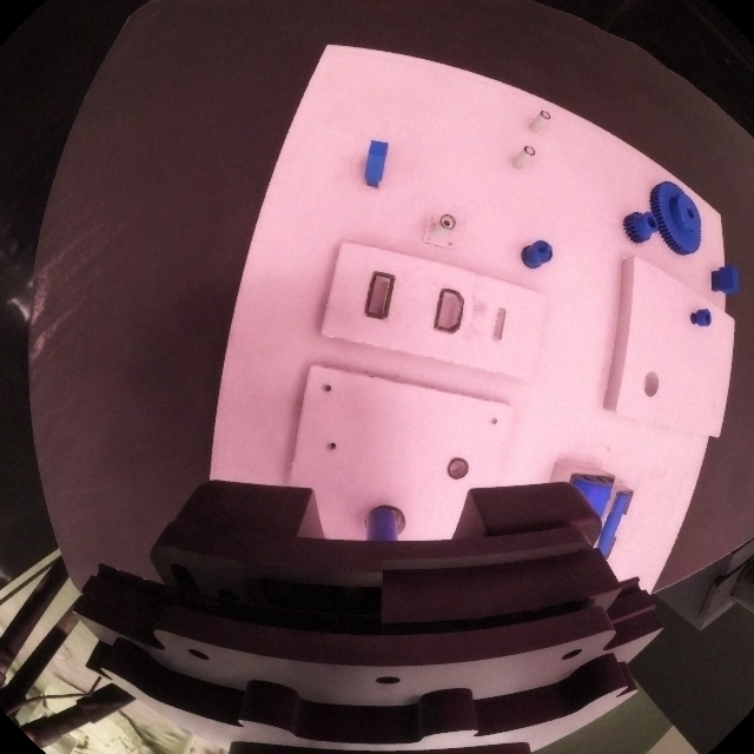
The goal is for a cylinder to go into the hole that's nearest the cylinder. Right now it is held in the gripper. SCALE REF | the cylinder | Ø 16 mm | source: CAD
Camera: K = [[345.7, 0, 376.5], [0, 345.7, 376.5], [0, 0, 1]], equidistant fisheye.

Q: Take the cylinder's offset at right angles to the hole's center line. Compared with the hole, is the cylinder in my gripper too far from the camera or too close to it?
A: It's too close to the camera.
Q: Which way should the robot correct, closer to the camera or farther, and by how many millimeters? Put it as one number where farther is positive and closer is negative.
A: +3 mm
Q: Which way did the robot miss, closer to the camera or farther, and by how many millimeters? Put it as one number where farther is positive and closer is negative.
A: -3 mm
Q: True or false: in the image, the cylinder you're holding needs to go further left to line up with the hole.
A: False
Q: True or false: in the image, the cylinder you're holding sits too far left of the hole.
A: True
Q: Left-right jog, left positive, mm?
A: -2 mm
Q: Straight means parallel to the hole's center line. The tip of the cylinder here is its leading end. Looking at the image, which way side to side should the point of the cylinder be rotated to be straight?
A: Left
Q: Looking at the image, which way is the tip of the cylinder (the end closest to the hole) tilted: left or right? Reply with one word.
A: right
